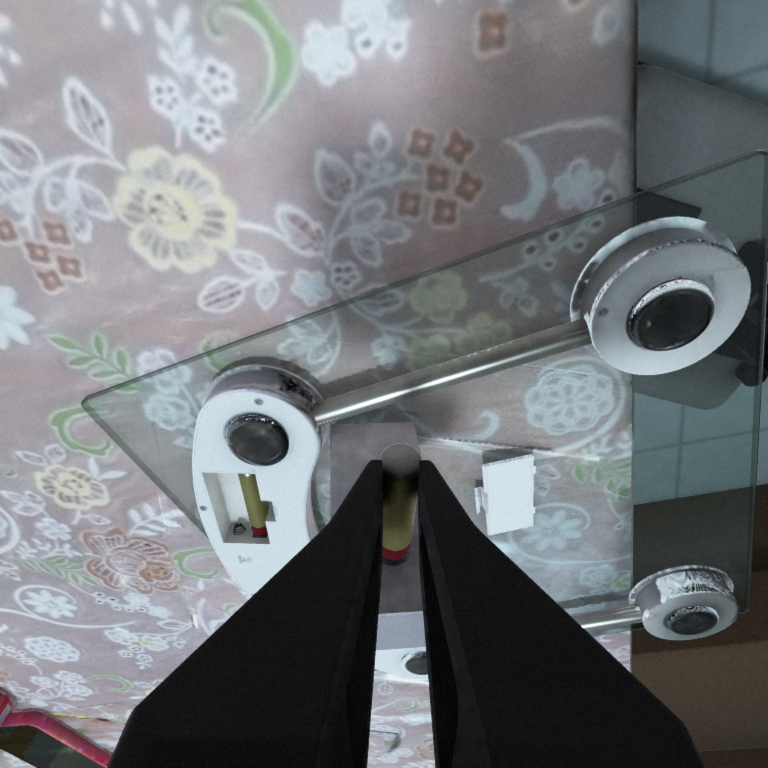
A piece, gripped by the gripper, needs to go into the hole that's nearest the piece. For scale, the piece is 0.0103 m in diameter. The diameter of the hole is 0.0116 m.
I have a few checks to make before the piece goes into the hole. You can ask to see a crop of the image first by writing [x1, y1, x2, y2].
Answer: [290, 440, 470, 620]
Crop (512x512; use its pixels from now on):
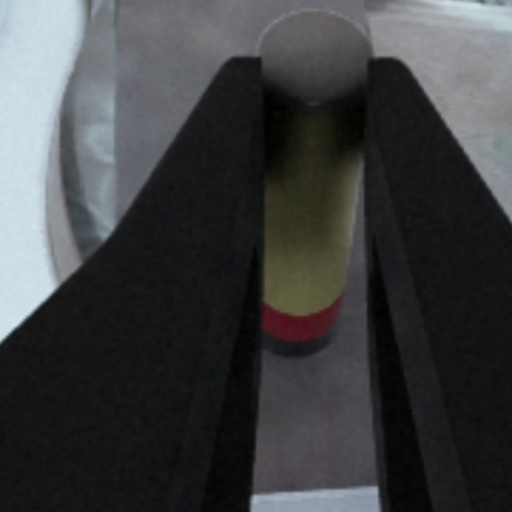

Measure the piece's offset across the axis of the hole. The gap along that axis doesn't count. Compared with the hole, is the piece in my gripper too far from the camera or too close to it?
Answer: It's too close to the camera.

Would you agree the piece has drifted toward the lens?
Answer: Yes

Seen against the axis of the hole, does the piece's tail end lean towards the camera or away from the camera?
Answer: towards

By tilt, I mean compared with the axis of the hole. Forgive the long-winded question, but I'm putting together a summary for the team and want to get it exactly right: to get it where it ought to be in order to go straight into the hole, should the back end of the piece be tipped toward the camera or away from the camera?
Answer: Away

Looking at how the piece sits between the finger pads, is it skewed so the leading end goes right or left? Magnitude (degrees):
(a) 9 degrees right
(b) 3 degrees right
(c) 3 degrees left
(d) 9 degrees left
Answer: c

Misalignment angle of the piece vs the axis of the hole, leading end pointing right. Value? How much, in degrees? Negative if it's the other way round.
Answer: 0

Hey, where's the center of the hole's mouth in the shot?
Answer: (291, 311)

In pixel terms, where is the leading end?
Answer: (295, 304)

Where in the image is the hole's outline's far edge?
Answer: (294, 268)

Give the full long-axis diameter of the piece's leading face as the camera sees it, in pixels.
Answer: 87 px

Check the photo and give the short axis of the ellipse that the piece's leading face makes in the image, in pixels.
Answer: 81 px

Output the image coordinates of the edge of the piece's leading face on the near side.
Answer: (291, 346)

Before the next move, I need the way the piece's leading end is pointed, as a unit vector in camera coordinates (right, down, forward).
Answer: [-0.03, 0.72, 0.69]

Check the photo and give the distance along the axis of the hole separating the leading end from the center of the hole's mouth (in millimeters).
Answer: 4.4 mm

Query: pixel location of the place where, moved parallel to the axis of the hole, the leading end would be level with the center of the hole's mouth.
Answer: (293, 329)
